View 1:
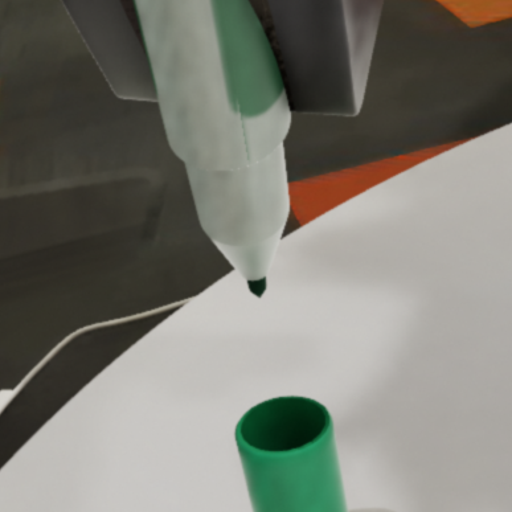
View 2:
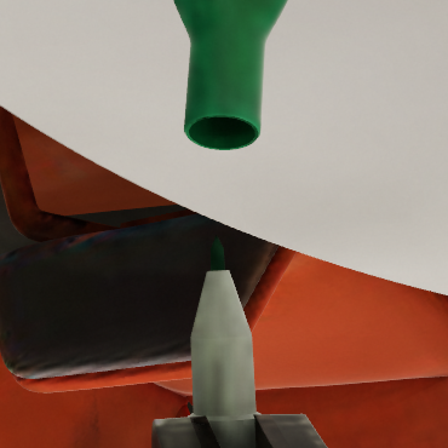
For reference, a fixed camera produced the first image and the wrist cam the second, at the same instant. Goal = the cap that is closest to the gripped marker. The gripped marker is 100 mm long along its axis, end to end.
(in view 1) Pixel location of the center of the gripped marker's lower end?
(259, 298)
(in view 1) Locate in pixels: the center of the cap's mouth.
(282, 424)
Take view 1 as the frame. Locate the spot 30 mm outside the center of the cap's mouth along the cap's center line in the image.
(232, 176)
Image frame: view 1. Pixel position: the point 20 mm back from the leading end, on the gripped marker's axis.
(235, 165)
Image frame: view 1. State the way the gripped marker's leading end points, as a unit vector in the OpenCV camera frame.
[0.22, 0.51, 0.83]
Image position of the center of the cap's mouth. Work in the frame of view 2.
(221, 133)
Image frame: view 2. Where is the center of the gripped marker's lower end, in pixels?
(216, 234)
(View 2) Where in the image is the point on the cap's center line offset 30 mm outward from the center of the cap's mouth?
(209, 330)
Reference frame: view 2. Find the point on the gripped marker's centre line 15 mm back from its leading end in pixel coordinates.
(221, 343)
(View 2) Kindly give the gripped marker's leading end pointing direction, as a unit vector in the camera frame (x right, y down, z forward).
[-0.05, -1.00, 0.00]
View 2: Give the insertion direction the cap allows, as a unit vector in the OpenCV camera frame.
[0.13, -0.92, 0.37]
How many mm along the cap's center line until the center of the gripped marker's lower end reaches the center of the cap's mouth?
16.0 mm
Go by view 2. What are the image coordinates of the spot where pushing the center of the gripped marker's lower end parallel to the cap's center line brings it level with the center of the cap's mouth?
(222, 131)
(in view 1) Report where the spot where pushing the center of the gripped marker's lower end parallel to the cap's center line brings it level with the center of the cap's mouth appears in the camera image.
(284, 421)
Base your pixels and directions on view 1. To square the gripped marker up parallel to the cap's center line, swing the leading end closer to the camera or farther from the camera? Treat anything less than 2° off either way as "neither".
closer
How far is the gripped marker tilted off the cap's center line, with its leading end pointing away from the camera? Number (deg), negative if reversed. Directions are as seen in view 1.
+24
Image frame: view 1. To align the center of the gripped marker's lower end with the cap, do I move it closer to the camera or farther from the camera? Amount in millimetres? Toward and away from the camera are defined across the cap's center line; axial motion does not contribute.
0.4 mm closer
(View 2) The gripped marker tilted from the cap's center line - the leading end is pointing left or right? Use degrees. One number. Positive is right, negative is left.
-6
